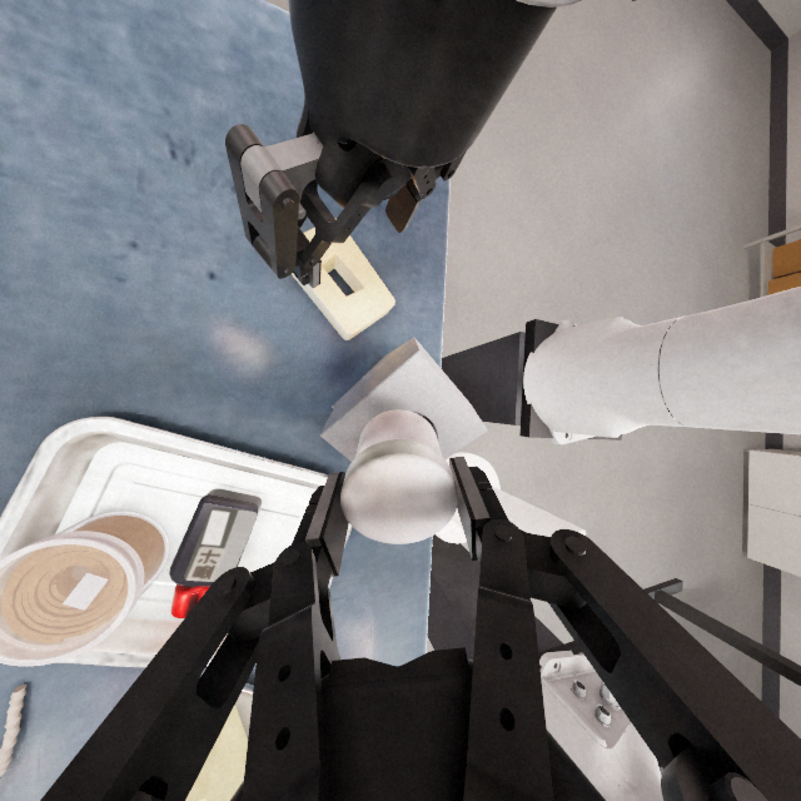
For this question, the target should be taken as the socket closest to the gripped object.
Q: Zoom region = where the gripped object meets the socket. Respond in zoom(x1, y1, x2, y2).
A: zoom(260, 260, 540, 540)
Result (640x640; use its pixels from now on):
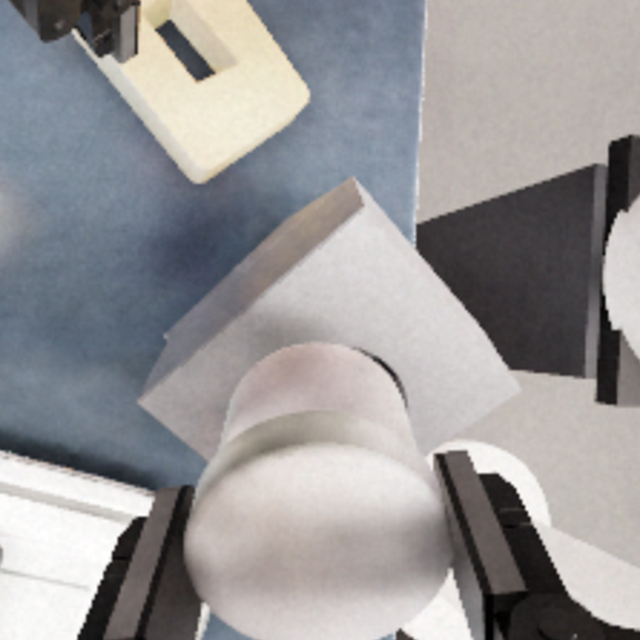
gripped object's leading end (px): (316, 417)
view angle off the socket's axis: 33 deg
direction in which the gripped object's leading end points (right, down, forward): [-0.02, -0.40, 0.91]
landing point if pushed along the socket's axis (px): (315, 359)

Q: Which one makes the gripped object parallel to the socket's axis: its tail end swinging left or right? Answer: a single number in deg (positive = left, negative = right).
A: 0
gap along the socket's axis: 34 mm
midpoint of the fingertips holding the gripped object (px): (318, 513)
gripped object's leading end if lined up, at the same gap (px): (334, 479)

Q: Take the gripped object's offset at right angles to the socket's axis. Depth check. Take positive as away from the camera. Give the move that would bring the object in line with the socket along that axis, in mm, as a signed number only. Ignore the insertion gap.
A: +21

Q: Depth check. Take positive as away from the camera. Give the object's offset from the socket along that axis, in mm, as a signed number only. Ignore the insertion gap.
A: -21
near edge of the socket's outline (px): (328, 344)
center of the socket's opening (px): (330, 413)
